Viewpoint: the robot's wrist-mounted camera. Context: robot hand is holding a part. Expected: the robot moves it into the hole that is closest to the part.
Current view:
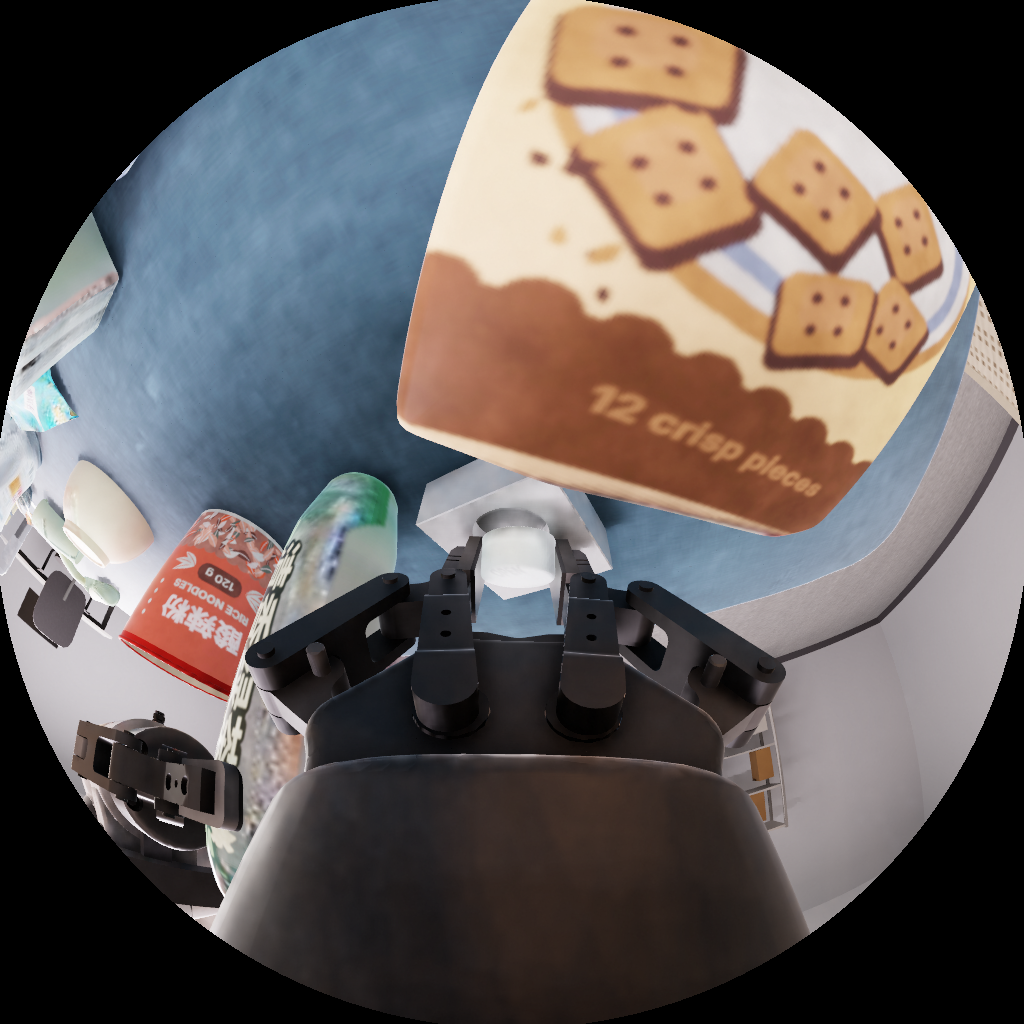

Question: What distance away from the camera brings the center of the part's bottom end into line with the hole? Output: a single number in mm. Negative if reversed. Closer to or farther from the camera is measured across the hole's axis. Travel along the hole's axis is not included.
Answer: 3

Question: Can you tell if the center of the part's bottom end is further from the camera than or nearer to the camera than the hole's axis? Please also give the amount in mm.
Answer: 3 mm nearer

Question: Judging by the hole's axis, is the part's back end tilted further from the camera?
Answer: yes

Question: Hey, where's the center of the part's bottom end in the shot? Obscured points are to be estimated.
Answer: (518, 541)

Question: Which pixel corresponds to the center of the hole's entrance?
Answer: (510, 534)

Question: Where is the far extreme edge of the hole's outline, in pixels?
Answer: (510, 556)

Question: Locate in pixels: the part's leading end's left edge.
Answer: (482, 540)

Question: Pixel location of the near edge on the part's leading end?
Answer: (519, 525)

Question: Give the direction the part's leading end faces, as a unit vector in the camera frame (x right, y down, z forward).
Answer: [0.03, -0.89, 0.45]

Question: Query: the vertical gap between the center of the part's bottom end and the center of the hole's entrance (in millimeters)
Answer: 6

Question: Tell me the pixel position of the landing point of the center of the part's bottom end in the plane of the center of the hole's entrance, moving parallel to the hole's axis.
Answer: (518, 529)
